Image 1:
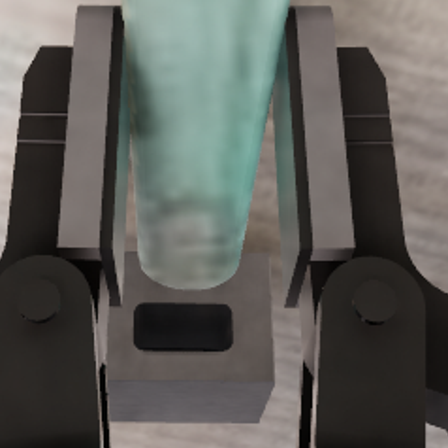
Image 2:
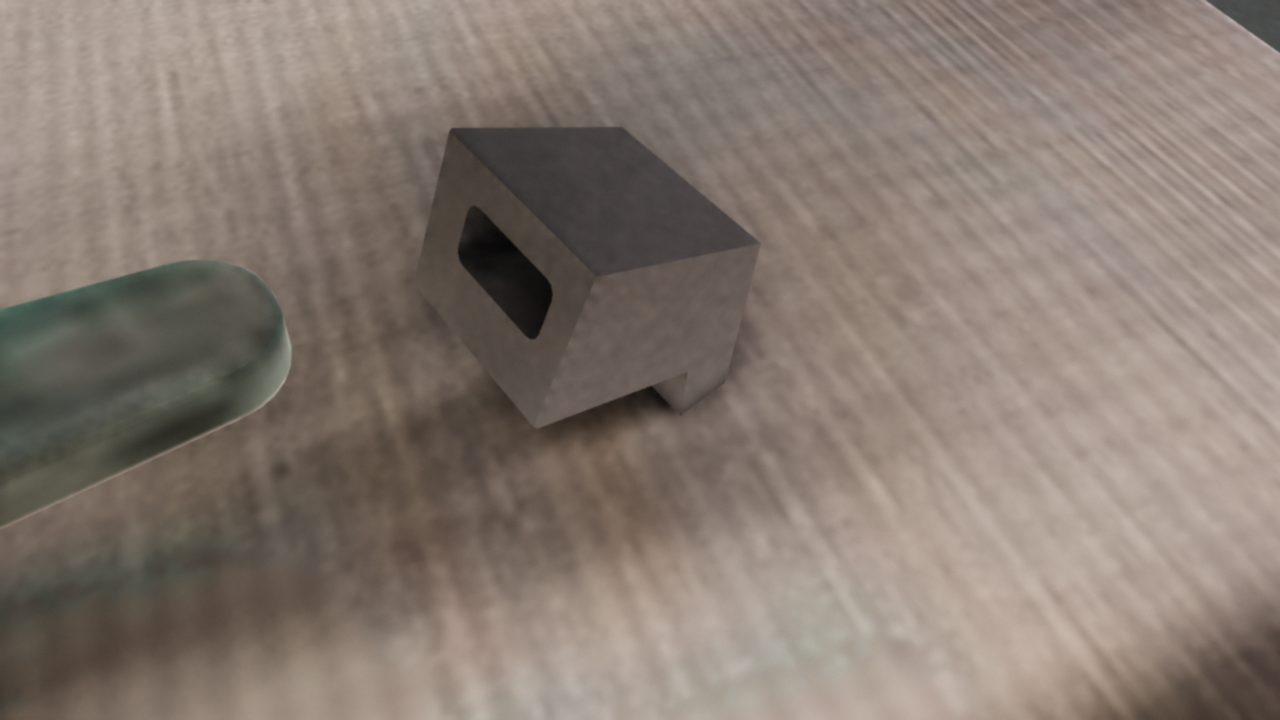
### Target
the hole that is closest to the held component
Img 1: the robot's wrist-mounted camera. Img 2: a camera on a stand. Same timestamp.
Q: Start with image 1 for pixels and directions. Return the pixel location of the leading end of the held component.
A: (189, 272)

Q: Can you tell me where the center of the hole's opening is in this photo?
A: (183, 326)

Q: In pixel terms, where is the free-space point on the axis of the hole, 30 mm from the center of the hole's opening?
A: (188, 274)

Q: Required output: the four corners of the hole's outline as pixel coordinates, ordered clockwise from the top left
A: (133, 302), (232, 303), (233, 351), (132, 350)

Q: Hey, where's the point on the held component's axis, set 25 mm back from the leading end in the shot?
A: (194, 183)

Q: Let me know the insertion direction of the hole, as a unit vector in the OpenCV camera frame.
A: [-0.04, 0.48, 0.88]

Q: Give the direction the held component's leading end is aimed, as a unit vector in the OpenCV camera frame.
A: [-0.03, 0.68, 0.73]

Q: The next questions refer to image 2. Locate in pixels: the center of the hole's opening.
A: (502, 271)

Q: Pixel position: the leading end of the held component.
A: (279, 311)

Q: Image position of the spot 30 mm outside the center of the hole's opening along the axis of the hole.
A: (285, 309)

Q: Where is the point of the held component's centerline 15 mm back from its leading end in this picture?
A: (128, 366)

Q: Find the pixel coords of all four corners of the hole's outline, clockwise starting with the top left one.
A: (470, 199), (556, 288), (534, 345), (455, 257)

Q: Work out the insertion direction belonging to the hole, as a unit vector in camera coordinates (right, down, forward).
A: [0.68, -0.23, 0.70]

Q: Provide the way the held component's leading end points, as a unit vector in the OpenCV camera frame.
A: [0.74, -0.40, 0.53]

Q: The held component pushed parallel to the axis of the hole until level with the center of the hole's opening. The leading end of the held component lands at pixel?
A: (502, 272)

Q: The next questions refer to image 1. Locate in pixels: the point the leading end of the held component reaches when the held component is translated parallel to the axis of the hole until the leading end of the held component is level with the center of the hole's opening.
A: (183, 326)

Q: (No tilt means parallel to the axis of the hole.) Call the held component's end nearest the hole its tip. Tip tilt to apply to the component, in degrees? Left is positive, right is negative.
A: +2°

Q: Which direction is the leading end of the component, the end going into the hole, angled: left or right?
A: right

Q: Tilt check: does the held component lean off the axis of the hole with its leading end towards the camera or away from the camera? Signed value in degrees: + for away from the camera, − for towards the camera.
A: -14

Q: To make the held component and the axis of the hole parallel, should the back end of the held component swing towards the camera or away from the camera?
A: towards

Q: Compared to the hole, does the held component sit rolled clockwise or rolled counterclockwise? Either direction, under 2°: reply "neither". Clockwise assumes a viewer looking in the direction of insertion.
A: neither

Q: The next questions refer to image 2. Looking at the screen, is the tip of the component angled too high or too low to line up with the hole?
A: Too high

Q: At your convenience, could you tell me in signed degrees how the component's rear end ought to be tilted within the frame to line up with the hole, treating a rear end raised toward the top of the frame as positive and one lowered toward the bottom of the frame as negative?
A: +10°
